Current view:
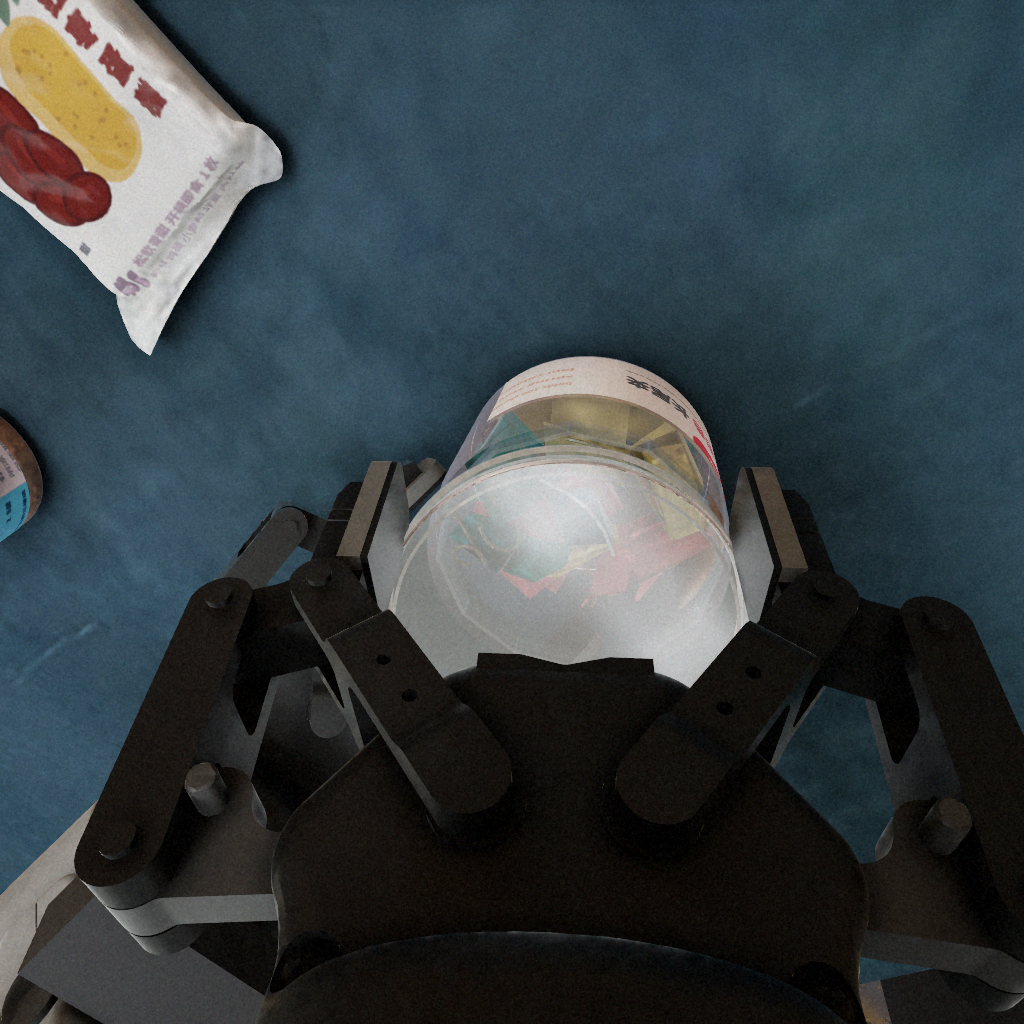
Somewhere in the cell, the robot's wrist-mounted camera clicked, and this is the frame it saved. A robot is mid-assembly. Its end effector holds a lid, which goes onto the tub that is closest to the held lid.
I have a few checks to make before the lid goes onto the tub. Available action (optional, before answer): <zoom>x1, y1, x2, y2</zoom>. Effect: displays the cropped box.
<zoom>290, 320, 870, 900</zoom>
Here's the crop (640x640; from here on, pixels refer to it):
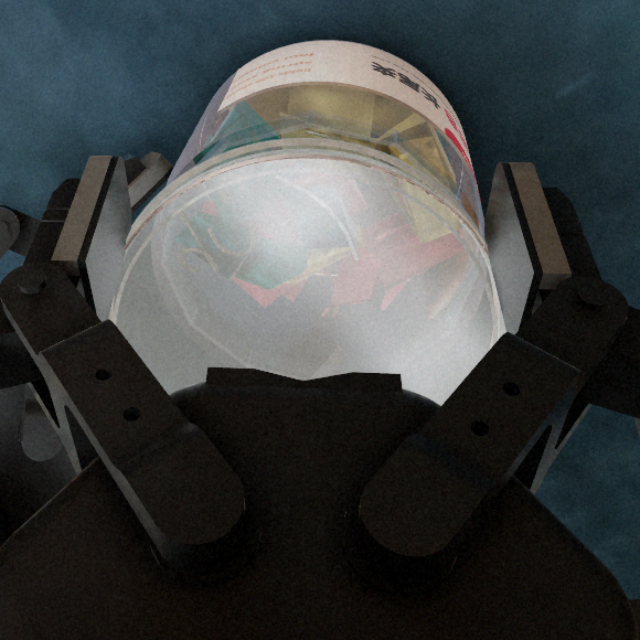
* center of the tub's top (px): (314, 266)
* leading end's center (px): (301, 324)
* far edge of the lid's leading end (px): (283, 479)
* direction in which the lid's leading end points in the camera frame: [0.05, -0.38, 0.92]
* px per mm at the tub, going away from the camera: 2.8
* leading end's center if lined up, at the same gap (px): (305, 336)
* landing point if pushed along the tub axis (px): (311, 255)
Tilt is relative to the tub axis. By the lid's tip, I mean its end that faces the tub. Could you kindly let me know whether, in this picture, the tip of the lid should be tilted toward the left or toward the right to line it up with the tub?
The tip should be tilted toward the right.
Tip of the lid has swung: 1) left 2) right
1
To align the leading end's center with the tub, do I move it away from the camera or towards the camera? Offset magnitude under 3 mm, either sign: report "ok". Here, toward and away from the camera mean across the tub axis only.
away
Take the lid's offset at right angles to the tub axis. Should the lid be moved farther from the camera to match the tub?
Yes
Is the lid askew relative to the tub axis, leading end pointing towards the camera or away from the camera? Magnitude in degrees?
away, 10 degrees
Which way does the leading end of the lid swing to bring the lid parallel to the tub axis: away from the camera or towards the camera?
towards
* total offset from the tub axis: 3.9 mm
